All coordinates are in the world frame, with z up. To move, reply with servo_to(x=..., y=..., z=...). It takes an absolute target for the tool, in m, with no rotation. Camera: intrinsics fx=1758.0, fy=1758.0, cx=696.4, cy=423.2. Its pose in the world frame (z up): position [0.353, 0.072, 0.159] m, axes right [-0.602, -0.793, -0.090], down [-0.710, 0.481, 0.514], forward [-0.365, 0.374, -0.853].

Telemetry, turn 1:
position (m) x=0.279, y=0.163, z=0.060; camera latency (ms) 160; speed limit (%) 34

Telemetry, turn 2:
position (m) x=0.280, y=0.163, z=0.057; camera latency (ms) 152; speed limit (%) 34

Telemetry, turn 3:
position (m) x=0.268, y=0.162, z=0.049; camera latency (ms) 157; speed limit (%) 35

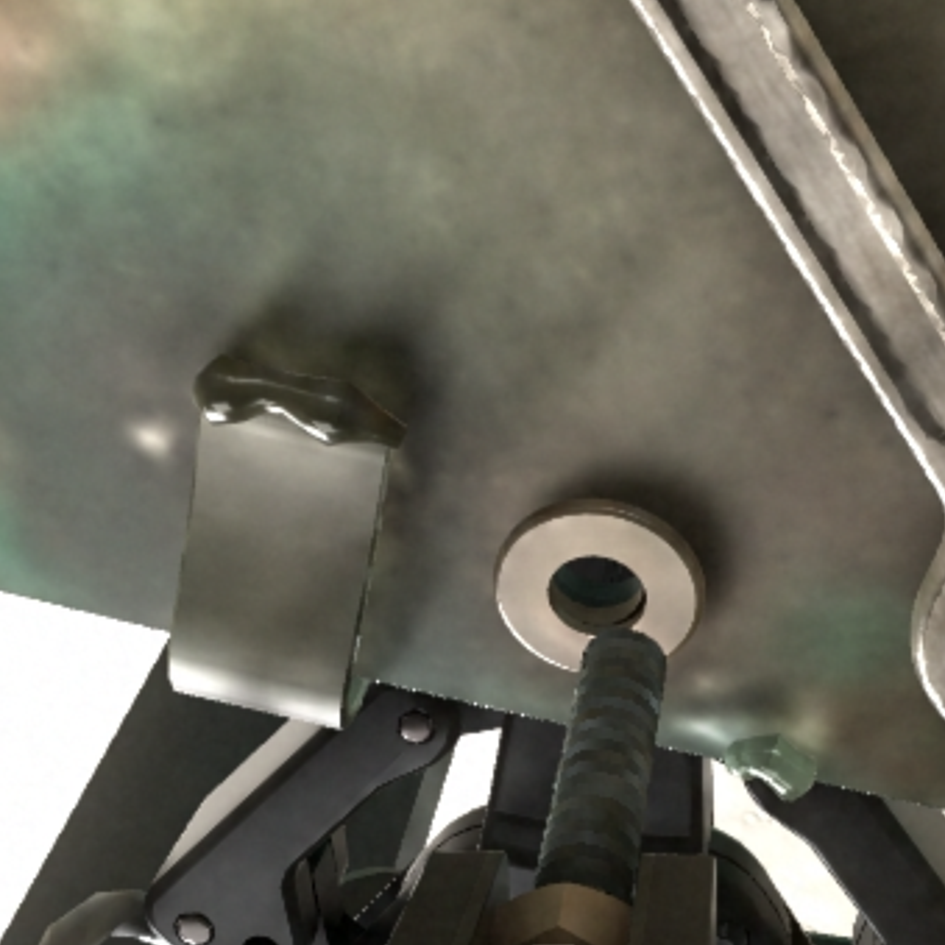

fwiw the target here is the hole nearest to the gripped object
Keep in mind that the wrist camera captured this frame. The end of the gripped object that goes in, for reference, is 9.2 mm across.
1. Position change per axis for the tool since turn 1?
x=-0.011, y=-0.001, z=-0.011
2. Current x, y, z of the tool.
x=0.268, y=0.162, z=0.049
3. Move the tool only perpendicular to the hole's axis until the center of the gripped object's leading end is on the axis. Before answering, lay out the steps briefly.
Now at x=0.268, y=0.162, z=0.049
Move by x=0.004, y=0.003, z=0.000
x: 0.268 + 0.004 = 0.272
y: 0.162 + 0.003 = 0.165
z: 0.049 + 0.000 = 0.049
So: servo_to(x=0.272, y=0.165, z=0.049)
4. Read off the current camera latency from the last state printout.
157 ms
